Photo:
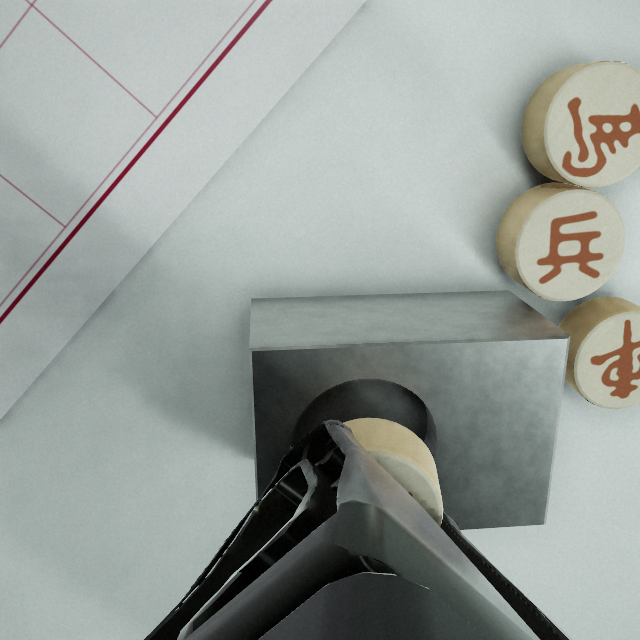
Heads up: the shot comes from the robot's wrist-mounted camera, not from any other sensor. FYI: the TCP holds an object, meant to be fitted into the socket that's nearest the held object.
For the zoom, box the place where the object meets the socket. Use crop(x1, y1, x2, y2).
crop(180, 310, 470, 600)
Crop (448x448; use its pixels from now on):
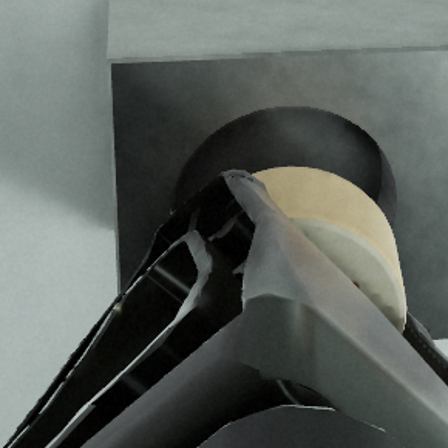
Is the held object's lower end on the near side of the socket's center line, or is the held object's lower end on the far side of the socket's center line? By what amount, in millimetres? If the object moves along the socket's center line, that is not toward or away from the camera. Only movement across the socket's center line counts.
Far side, 3 mm
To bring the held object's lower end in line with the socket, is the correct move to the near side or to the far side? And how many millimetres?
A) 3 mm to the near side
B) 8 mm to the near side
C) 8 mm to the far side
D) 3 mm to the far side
A
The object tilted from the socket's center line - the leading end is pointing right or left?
Right
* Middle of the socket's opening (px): (284, 210)
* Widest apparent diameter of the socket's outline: 228 px
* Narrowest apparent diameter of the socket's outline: 198 px
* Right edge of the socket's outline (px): (394, 177)
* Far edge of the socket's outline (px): (313, 302)
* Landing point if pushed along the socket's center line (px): (287, 230)
